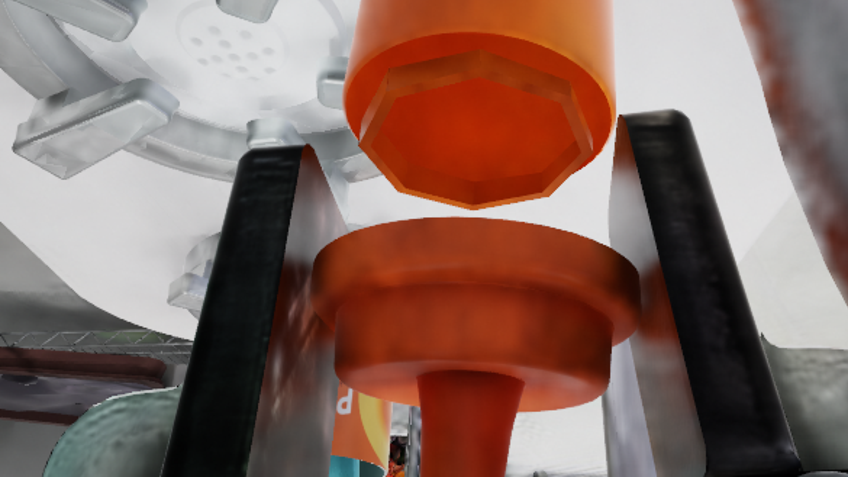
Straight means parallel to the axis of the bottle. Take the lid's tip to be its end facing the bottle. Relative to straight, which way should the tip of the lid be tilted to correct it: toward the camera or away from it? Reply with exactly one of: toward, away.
away
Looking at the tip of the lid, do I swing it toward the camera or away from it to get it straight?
Away
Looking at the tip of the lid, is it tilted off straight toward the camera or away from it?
Toward
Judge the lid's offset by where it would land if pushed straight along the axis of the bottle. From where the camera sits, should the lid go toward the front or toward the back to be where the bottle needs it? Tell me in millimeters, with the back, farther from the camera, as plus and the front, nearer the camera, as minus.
+2 mm
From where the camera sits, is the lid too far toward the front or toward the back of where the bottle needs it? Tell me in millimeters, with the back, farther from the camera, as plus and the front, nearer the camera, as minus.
-2 mm
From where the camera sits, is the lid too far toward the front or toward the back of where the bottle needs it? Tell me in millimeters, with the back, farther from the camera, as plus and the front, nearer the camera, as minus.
-2 mm
